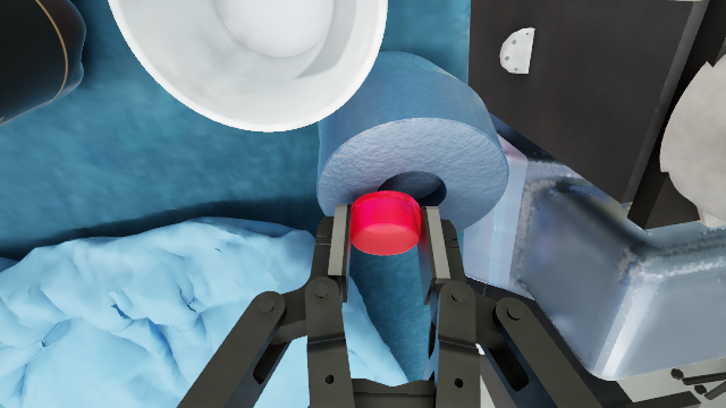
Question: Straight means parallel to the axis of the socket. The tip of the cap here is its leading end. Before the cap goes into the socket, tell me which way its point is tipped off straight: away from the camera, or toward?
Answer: Toward
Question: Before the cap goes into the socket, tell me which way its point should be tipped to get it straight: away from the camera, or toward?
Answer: Away
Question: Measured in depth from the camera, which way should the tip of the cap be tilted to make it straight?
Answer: Away from the camera
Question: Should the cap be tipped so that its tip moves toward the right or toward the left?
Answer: Its tip should move toward the left.
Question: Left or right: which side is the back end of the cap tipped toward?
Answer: Left
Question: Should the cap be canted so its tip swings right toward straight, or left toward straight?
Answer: Left
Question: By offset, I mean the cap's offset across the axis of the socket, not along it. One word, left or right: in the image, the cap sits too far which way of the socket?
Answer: left
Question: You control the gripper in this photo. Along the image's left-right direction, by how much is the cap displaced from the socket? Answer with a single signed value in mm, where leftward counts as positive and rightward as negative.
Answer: +12.7 mm
